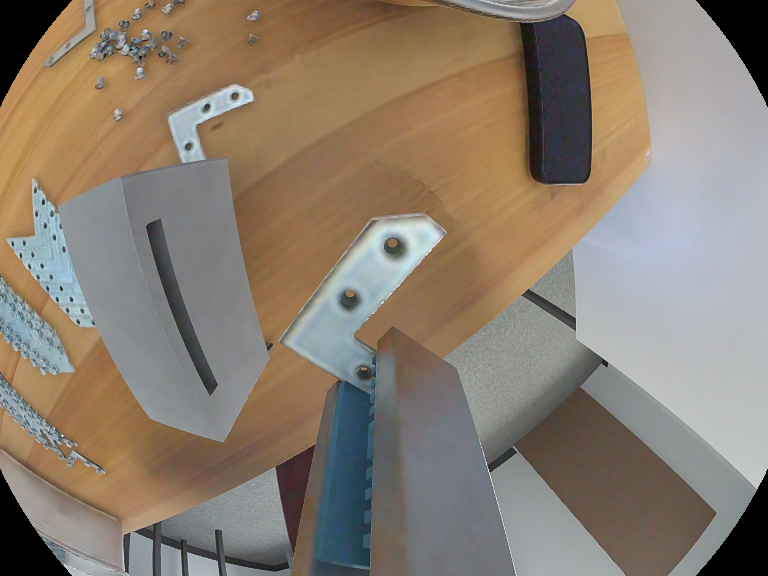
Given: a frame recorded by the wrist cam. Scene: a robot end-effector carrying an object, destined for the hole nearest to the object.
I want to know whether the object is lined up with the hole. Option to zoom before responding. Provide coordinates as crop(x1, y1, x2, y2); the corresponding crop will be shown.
crop(80, 70, 500, 490)
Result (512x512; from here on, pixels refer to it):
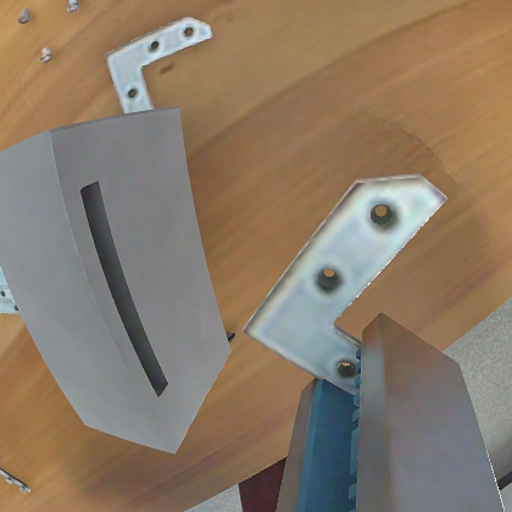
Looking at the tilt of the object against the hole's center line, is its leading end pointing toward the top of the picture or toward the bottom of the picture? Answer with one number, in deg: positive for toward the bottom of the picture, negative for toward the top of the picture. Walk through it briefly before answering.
Leading end at [242, 329]
30 mm back along its center line: [389, 320]
If it were straight, that would be at [390, 334]
The difference has a component of 14.2 px toward the top of the picture
At about 5.26 px/mm, that's 14.2 / 5.26 = 2.7 mm
Its back end leans asin(2.7 / 30) = 5° that way, so its leading end points toward the bottom of the picture
=> +5
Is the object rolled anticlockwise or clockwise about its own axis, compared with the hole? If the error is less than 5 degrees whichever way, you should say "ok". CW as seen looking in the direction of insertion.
ok
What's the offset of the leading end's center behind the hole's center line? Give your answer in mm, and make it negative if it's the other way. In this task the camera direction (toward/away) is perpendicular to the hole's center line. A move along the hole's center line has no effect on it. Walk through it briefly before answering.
Leading end at [242, 329], hole at [124, 302]
Gap along the axis ≈ 26.9 mm
Pushed straight in, it lands at [143, 321]
Its miss has a component of 19.8 px away from the viewer
Scale that way ≈ 2.77 px/mm
Offset = 19.8 / 2.77 = 7.1 mm
=> +7.1
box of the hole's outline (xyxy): [79, 180, 168, 398]
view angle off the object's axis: 65 degrees
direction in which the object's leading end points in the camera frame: [-0.99, 0.09, 0.07]
